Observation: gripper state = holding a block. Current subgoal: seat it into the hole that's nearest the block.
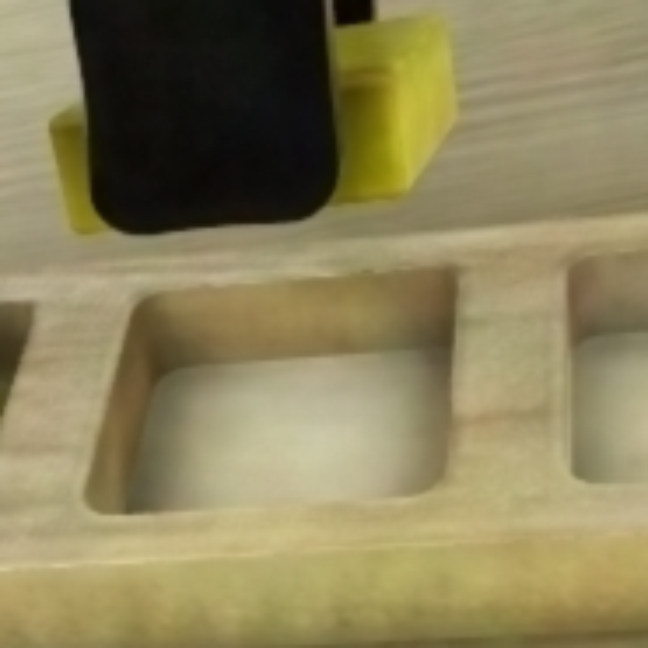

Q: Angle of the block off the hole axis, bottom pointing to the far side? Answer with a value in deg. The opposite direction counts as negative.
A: -20
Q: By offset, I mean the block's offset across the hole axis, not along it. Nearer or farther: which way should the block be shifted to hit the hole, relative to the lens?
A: Farther
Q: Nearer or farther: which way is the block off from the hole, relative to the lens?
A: Nearer
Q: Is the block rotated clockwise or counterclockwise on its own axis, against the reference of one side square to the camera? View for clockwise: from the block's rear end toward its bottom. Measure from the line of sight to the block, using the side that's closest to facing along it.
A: clockwise
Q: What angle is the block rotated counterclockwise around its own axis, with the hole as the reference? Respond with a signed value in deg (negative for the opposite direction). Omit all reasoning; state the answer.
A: -4
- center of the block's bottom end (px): (275,177)
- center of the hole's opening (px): (277,383)
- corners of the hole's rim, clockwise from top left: (135,289), (459,263), (444,495), (76,516)
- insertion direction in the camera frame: [0.17, 0.67, 0.72]
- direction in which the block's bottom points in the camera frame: [0.17, 0.88, 0.45]
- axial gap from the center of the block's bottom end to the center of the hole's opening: 28.7 mm
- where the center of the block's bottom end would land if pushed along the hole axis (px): (321,409)
